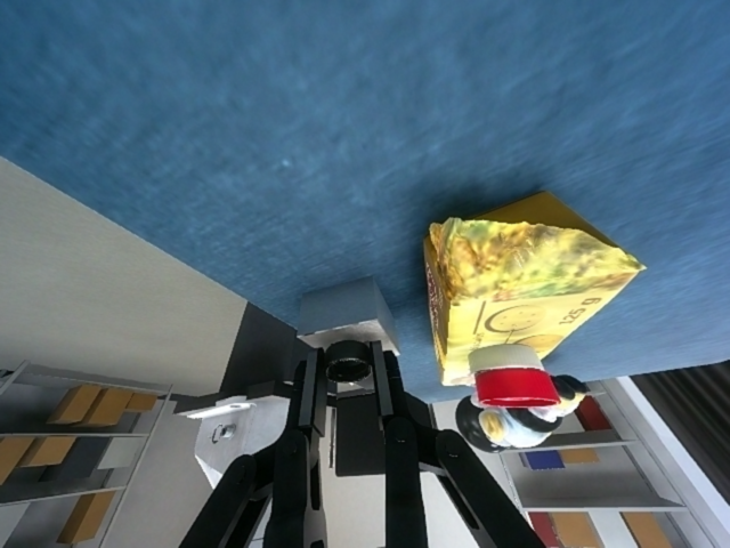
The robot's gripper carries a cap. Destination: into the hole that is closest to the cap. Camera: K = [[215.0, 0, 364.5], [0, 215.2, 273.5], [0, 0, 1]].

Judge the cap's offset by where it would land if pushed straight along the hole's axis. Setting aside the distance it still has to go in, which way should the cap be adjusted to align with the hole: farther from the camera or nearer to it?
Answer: Farther

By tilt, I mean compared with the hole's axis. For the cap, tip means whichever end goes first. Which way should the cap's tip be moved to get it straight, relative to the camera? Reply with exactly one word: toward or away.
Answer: toward

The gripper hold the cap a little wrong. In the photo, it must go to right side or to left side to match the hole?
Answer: Right side
